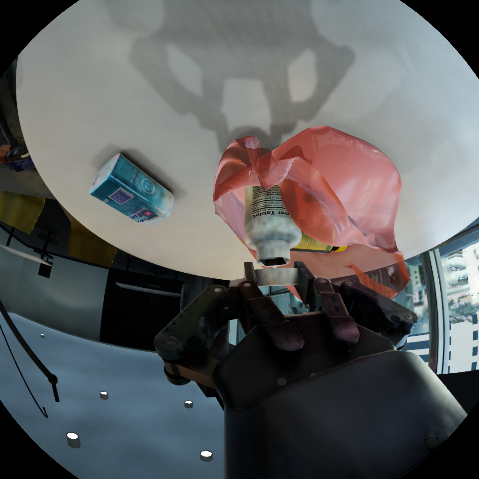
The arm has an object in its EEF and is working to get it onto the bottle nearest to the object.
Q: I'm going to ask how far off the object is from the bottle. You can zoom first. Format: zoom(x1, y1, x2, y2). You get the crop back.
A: zoom(240, 210, 340, 310)
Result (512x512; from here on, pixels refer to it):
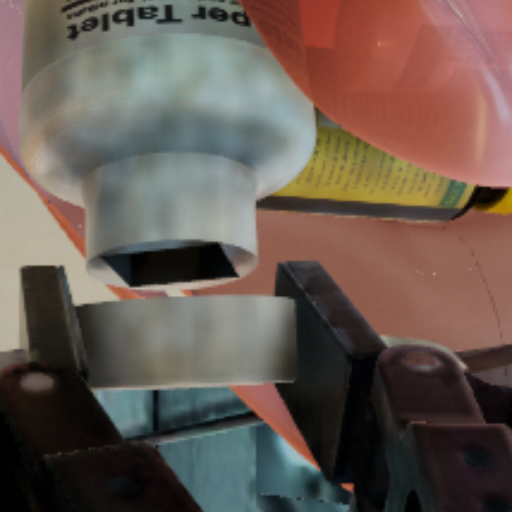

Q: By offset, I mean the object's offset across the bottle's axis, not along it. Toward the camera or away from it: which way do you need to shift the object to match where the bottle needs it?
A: Away

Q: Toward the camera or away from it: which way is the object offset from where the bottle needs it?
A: Toward

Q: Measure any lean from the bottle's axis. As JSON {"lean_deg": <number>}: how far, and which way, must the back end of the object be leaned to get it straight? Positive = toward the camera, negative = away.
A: {"lean_deg": 9.6}

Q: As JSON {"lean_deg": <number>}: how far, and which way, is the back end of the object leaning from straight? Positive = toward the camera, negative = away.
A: {"lean_deg": -9.6}

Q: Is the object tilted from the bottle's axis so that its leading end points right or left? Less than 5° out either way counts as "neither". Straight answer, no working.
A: neither
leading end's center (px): (175, 308)
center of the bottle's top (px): (172, 267)
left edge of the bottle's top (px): (85, 270)
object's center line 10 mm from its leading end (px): (177, 369)
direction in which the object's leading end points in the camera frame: [-0.01, -0.97, 0.24]
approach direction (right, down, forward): [0.03, -0.92, 0.40]
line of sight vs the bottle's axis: 73.1°
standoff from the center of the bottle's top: 11.0 mm
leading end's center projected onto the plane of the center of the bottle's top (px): (173, 244)
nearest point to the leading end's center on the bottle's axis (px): (173, 327)
